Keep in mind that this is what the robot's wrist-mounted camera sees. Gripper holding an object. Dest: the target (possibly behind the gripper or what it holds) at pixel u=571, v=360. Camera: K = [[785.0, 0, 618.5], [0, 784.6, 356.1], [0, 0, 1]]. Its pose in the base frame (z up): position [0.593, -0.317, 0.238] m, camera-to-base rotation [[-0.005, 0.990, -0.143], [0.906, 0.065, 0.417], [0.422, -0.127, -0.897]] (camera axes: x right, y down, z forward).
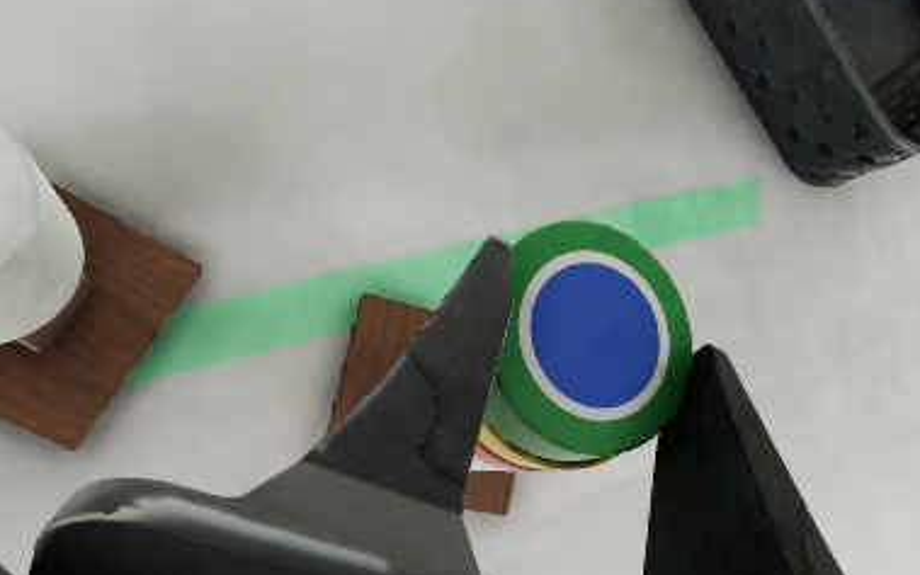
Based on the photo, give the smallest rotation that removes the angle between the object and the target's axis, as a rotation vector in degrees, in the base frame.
[6, 3, 0]
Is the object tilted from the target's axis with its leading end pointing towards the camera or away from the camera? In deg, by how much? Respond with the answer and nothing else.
7° towards
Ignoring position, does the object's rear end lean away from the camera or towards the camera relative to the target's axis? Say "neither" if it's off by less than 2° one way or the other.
Away
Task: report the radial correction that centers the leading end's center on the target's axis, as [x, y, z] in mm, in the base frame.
[1.5, 3.0, 0.0]
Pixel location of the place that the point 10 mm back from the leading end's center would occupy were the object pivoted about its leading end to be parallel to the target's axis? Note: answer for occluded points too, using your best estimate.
(583, 340)
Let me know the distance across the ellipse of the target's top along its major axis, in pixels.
219
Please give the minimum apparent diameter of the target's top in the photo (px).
199
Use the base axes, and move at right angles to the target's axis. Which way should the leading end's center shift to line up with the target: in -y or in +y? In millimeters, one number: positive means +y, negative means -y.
3.0
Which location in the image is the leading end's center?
(562, 348)
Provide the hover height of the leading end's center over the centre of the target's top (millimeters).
2.9
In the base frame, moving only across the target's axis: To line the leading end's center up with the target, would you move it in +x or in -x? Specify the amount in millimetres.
1.5 mm +x
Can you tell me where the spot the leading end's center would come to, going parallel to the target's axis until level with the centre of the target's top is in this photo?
(556, 350)
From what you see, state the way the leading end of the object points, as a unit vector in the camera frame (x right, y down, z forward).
[-0.52, 0.18, 0.84]
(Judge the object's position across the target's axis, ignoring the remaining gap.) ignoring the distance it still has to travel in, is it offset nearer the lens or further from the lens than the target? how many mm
nearer the lens, 2.2 mm
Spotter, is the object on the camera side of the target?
Yes
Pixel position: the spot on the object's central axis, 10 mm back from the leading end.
(589, 338)
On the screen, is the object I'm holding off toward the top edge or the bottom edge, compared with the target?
top
